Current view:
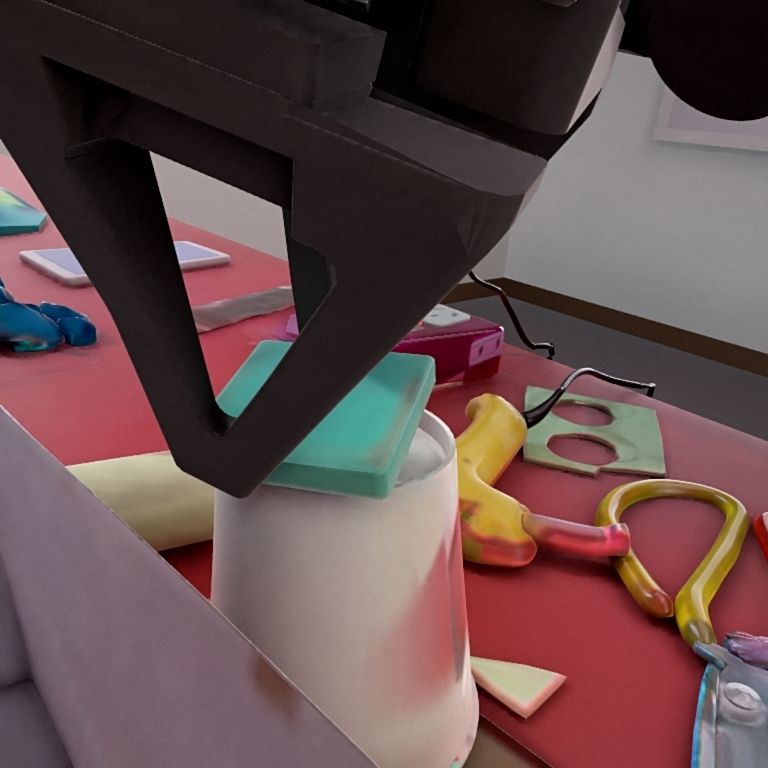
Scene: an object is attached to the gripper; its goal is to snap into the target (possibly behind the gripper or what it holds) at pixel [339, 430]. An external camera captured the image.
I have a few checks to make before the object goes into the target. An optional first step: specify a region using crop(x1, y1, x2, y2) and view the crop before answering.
crop(120, 230, 590, 700)
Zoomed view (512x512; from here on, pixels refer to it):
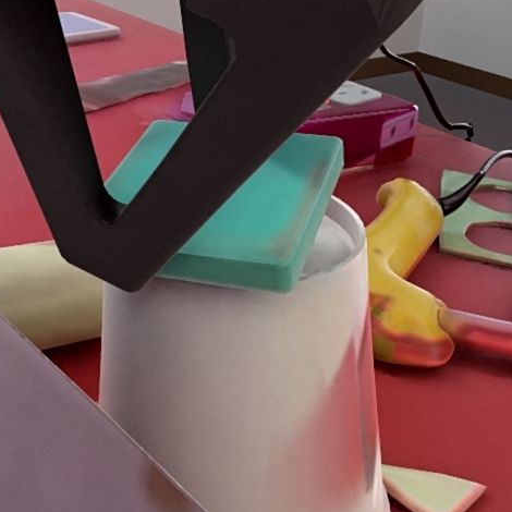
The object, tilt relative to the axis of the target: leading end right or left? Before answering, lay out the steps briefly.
Leading end at (224, 209)
10 mm back along its center line: (223, 164)
If it were straight, that would be at (227, 161)
The difference has a component of 3.5 px left
At about 5.41 px/mm, that's 3.5 / 5.41 = 0.6 mm
Its top leans asin(0.6 / 10) = 3° that way, so its leading end points right
Answer: right
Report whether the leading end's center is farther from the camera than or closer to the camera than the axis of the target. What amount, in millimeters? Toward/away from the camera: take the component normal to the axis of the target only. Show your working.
Leading end at (224, 209), target at (238, 218)
Gap along the axis ≈ 6.8 mm
Pushed straight in, it lands at (222, 241)
Its miss has a component of 23.5 px closer to the camera
Scale that way ≈ 2.25 px/mm
Offset = 23.5 / 2.25 = 10.4 mm
Answer: closer, 10.4 mm
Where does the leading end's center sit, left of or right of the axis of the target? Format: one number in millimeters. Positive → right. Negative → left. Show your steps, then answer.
Leading end at (224, 209), target at (238, 218)
Gap along the axis ≈ 6.8 mm
Pushed straight in, it lands at (222, 241)
Its miss has a component of 14.8 px left
Scale that way ≈ 4.99 px/mm
Offset = 14.8 / 4.99 = 3.0 mm
Answer: -3.0
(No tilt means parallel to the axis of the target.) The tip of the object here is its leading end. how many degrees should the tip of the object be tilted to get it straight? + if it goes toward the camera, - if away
+9°
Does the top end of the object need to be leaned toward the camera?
No
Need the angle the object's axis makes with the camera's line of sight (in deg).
56°
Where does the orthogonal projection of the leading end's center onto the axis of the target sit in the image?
(240, 188)
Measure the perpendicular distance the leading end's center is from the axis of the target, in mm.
10.9 mm
